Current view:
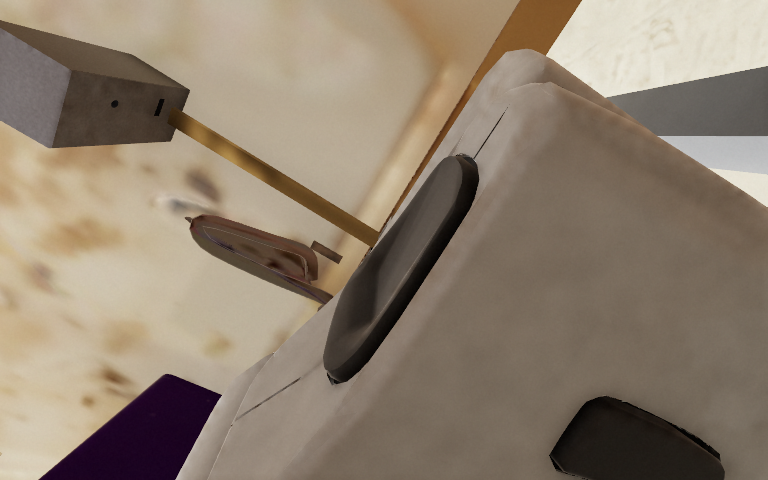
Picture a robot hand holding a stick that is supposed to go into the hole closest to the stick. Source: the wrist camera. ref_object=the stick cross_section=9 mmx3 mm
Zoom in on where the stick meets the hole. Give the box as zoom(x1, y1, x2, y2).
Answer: zoom(110, 70, 210, 170)
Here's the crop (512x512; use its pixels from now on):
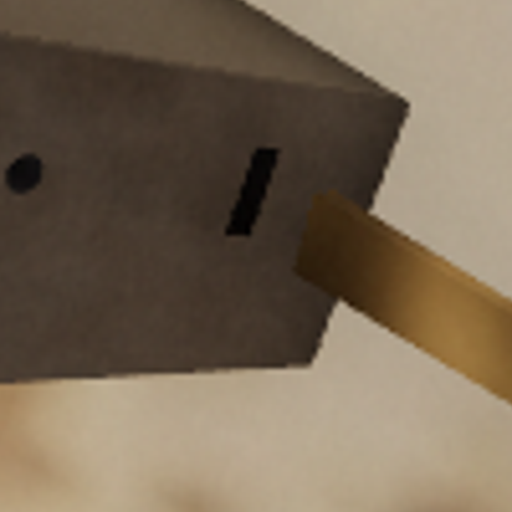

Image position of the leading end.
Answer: (313,232)

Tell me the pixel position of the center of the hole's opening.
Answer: (253,192)

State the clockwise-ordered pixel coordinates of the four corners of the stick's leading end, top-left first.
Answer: (314,192), (335,191), (312,269), (292,272)

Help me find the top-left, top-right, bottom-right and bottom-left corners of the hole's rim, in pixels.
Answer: (255,146), (281,149), (250,236), (224,235)

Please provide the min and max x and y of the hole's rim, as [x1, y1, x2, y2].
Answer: [224, 146, 281, 236]

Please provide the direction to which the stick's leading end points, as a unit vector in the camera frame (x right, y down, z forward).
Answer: [-0.85, -0.52, -0.08]

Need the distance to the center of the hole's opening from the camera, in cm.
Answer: 22.7 cm

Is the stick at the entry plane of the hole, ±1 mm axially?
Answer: no

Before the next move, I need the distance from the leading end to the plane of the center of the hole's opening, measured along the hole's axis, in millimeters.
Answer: 5.1

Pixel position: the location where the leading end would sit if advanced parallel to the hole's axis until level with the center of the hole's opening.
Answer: (268,204)

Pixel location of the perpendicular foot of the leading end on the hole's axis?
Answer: (298,220)

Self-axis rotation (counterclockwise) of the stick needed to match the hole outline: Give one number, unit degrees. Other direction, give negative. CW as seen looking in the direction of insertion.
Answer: -7

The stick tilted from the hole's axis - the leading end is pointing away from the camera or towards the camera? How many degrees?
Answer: 1 deg away

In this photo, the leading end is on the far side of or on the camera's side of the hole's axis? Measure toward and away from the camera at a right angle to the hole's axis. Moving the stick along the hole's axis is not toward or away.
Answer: far side

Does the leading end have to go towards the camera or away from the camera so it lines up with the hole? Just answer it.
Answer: towards
